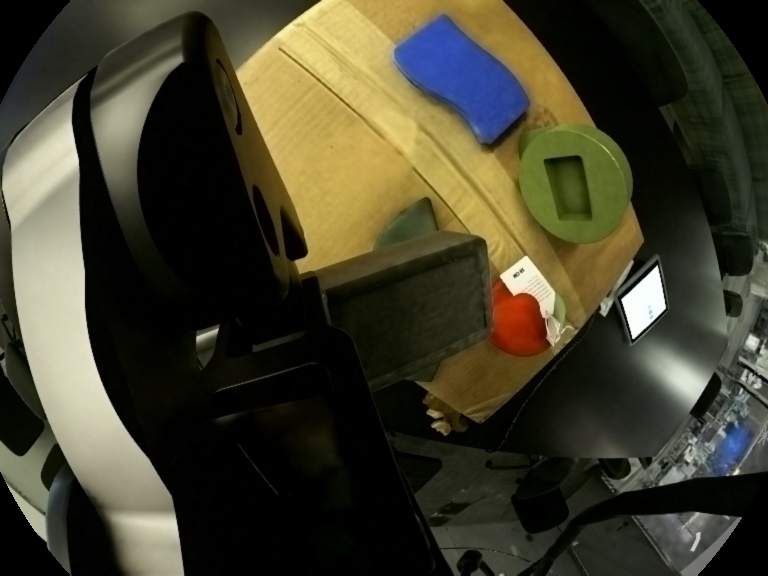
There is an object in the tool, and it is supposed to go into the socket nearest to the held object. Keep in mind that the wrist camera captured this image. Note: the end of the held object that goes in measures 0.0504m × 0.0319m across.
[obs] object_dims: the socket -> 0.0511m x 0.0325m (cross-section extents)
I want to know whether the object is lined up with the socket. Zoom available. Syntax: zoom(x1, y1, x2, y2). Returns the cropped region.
zoom(240, 40, 670, 470)
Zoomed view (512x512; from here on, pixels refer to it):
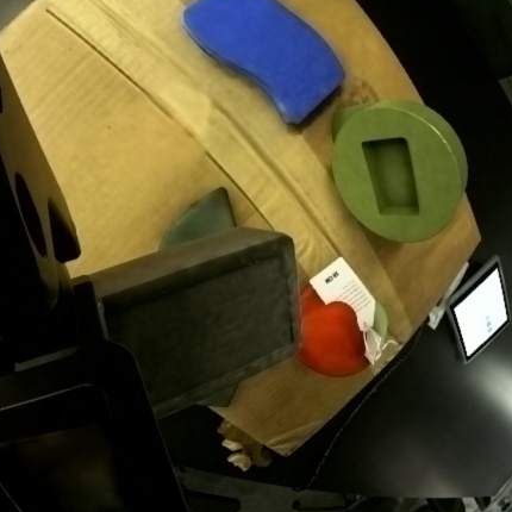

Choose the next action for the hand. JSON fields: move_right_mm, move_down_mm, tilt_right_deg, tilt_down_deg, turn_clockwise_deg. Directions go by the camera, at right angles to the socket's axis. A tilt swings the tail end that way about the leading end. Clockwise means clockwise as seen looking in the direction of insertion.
{"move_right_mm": 0.9, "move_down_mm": -2.4, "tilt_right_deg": 16, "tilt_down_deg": 2, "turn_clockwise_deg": -1}

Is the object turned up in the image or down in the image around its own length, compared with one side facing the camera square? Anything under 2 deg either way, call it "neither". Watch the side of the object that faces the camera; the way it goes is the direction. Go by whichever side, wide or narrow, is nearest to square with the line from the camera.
Down
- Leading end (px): [278, 286]
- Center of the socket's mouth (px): [392, 178]
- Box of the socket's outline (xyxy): [360, 136, 421, 216]
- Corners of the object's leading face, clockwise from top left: [248, 226], [295, 234], [307, 349], [264, 325]
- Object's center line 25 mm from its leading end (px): [225, 308]
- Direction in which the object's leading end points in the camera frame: [0.91, -0.34, 0.26]
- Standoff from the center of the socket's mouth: 124 mm
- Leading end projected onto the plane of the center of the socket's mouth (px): [389, 180]
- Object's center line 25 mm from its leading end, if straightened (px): [236, 323]
